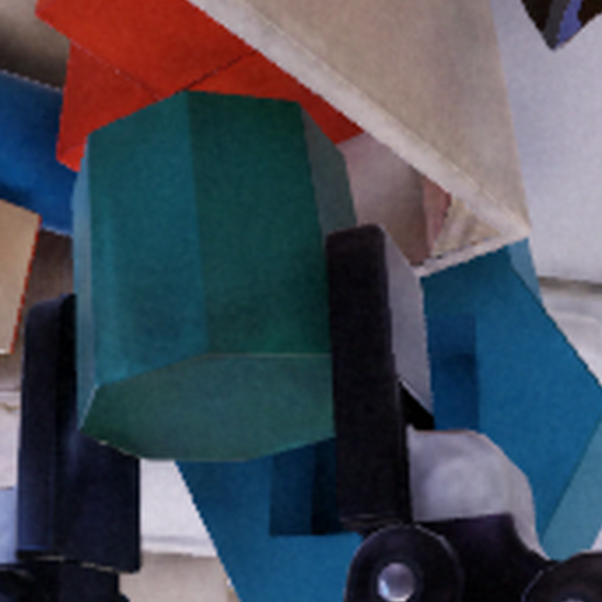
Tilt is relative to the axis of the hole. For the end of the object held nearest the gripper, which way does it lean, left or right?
left

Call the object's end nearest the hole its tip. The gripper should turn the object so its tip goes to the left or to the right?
So the tip goes to the left.

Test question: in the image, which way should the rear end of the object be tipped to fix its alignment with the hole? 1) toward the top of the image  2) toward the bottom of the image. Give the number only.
1

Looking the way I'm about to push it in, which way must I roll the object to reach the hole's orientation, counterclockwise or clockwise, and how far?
Clockwise, 10°.

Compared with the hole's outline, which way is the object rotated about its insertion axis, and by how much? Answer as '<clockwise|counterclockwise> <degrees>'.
counterclockwise 10

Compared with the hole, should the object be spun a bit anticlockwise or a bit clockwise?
clockwise

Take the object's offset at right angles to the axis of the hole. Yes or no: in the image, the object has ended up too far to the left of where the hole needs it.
No

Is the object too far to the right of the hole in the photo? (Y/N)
Y

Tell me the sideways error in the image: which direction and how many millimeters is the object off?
Right, 2.4 mm

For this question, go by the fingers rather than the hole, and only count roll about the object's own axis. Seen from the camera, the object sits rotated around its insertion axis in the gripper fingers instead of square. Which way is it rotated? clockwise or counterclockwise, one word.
counterclockwise

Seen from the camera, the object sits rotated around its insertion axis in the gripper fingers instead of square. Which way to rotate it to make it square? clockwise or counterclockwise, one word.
clockwise
